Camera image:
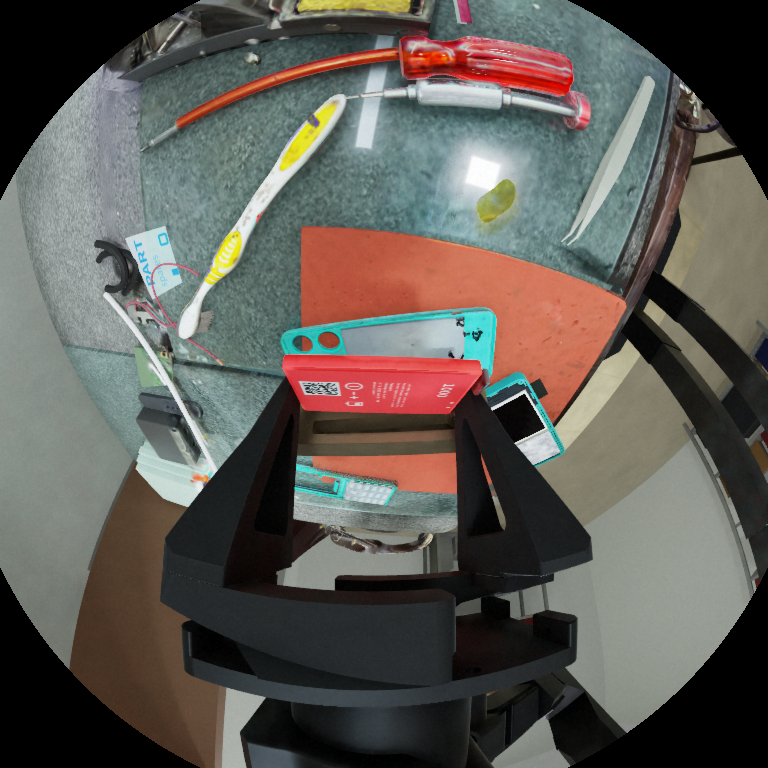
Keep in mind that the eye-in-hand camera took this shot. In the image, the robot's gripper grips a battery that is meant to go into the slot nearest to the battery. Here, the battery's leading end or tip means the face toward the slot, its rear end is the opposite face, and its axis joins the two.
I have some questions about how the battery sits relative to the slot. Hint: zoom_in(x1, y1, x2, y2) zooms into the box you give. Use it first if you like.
zoom_in(260, 260, 500, 500)
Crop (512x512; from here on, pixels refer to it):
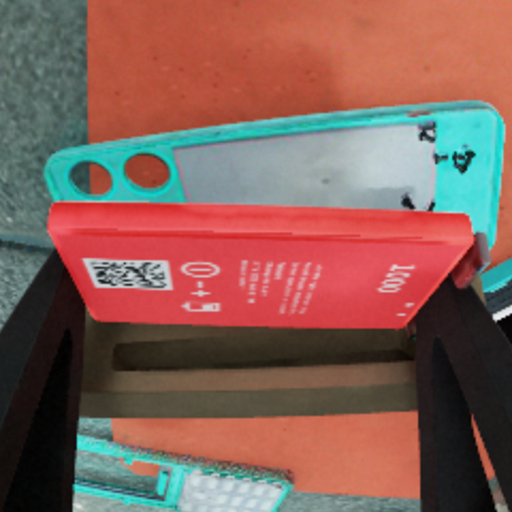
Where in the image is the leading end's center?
(257, 316)
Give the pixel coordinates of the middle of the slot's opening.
(260, 347)
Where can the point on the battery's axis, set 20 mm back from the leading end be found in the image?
(263, 279)
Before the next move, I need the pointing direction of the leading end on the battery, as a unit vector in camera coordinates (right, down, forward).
[-0.07, 0.42, 0.91]
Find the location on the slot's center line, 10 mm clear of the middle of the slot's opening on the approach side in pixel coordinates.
(253, 327)
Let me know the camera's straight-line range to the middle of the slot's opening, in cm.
14.0 cm
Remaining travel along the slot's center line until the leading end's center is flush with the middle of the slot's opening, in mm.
9 mm
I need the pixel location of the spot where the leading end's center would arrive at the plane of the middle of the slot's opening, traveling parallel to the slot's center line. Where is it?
(264, 336)
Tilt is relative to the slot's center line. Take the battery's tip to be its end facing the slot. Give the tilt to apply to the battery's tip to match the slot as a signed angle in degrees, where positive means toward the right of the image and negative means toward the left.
+9.4°
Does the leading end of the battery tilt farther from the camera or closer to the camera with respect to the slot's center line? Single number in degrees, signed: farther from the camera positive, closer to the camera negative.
+12.0
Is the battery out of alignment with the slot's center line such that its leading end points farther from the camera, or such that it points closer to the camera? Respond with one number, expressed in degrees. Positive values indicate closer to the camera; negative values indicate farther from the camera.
-12.0
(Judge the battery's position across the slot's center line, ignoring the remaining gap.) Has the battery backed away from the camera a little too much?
Yes
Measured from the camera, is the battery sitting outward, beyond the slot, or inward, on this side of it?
Outward
